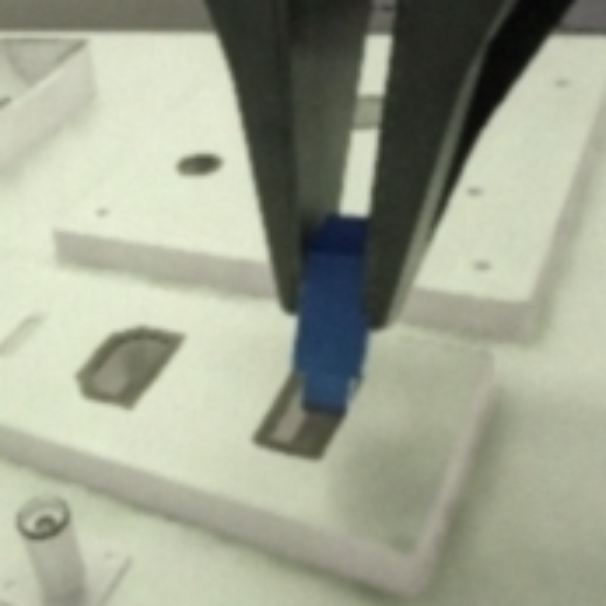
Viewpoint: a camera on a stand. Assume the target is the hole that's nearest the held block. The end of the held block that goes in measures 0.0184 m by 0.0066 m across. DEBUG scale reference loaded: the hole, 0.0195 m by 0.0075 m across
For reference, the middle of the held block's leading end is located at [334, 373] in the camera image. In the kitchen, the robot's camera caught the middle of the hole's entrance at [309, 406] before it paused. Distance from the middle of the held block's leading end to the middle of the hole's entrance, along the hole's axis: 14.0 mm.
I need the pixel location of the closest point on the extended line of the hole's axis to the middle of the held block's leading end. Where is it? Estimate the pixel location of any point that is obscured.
[309, 344]
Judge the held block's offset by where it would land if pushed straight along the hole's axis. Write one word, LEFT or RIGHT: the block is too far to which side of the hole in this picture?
RIGHT
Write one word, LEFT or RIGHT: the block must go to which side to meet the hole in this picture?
LEFT
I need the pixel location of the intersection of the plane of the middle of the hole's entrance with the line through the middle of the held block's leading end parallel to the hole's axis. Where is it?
[332, 437]
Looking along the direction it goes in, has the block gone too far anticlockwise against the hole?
Yes
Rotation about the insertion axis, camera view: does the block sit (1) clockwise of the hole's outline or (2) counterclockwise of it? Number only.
2
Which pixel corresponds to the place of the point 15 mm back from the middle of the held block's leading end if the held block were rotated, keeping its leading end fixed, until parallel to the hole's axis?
[337, 295]
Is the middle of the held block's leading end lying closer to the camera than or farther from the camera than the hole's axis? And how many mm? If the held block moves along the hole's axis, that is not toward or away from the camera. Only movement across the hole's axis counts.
7 mm closer
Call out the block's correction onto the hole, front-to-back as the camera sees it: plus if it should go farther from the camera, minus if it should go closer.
+7 mm
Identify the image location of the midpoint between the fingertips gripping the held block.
[340, 320]
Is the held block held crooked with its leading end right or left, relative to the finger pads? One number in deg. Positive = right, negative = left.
-1
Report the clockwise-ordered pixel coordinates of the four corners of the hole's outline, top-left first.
[308, 368], [349, 377], [310, 449], [267, 437]
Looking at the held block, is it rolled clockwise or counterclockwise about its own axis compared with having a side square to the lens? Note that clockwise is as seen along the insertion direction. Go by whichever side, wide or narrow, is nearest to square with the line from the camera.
Clockwise
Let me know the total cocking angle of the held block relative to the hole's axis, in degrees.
3
